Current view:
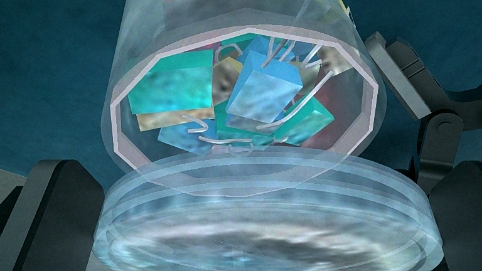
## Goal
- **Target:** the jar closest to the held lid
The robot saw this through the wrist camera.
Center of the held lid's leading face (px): (261, 230)
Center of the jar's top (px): (246, 140)
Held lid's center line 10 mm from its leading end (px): (261, 261)
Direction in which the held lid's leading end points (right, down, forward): [0.03, -0.80, 0.59]
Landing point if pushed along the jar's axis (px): (250, 157)
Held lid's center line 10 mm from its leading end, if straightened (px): (265, 261)
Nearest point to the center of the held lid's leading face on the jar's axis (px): (256, 218)
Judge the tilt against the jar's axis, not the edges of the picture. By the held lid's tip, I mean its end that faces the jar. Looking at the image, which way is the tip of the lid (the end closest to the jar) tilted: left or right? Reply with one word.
right
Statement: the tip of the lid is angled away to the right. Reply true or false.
true
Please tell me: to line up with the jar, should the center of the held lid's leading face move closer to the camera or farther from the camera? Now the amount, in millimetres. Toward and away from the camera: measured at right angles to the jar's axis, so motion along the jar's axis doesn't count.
Closer, 11.8 mm
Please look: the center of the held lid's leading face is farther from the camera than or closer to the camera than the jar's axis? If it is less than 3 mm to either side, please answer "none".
Farther
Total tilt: 8 degrees
